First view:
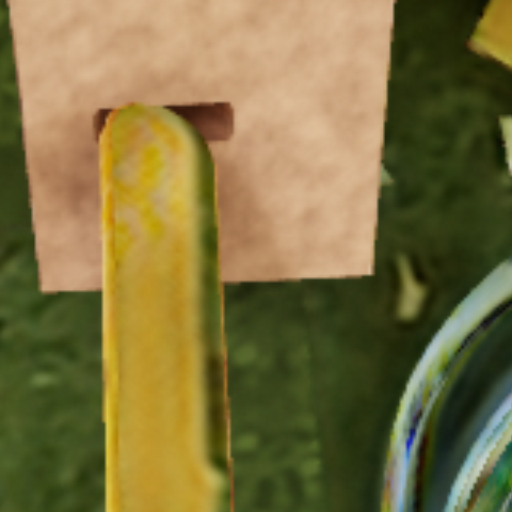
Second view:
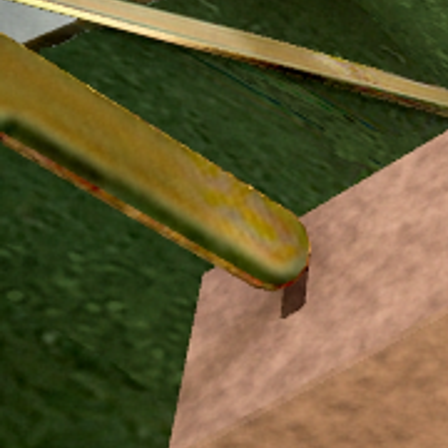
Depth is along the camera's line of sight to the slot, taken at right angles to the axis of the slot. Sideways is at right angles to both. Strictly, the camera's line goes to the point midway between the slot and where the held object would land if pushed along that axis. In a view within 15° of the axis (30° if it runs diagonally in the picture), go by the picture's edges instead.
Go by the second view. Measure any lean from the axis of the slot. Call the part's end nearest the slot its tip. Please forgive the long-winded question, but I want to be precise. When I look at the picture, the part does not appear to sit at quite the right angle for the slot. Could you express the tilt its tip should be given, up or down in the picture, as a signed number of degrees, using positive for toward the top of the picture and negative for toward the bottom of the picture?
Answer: -10°
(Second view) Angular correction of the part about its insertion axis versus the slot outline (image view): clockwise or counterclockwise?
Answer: counterclockwise
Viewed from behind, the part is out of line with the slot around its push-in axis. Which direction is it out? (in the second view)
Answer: Clockwise
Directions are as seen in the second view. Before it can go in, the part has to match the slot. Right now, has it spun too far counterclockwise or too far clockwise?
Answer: clockwise
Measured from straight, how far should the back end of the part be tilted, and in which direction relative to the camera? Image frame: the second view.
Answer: 8°, toward the camera
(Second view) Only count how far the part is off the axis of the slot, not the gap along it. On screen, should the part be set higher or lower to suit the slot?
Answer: lower
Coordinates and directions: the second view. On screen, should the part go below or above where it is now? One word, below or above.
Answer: below
